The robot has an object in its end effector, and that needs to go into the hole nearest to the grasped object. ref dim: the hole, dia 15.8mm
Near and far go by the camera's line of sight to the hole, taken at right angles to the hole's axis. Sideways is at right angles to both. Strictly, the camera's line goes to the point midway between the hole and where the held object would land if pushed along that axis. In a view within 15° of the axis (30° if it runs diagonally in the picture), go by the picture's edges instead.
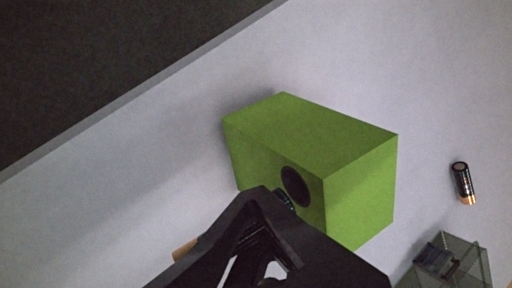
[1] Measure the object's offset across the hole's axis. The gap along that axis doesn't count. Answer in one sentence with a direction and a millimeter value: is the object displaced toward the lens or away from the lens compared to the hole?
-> It is displaced 3.4 mm away from the lens.
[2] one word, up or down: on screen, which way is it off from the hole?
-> down
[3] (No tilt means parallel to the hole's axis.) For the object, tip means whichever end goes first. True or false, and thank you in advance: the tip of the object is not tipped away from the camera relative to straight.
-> True
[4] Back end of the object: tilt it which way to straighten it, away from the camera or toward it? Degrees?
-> Toward the camera, 11°
